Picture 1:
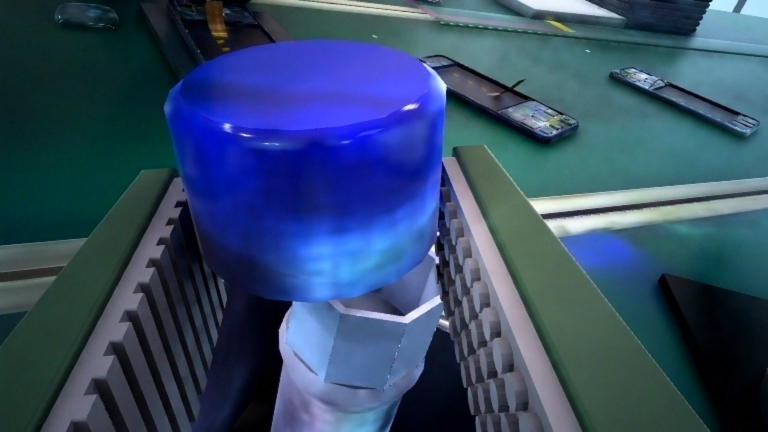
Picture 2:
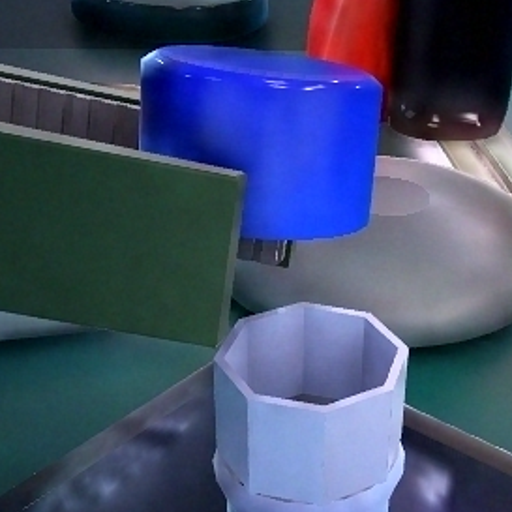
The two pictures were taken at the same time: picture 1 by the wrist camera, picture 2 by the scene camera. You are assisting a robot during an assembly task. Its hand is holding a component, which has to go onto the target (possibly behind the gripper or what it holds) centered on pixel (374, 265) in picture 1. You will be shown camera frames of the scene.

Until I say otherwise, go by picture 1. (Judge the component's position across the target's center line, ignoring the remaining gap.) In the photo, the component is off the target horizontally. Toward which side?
The left side
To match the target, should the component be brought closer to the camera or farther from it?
Farther
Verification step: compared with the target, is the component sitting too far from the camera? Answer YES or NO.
NO
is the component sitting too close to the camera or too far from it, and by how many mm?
too close to the camera, 13.6 mm
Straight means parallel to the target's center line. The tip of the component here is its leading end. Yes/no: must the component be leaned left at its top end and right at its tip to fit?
no
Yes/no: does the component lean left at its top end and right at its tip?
yes
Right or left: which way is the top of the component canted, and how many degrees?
Left, 13.2 degrees
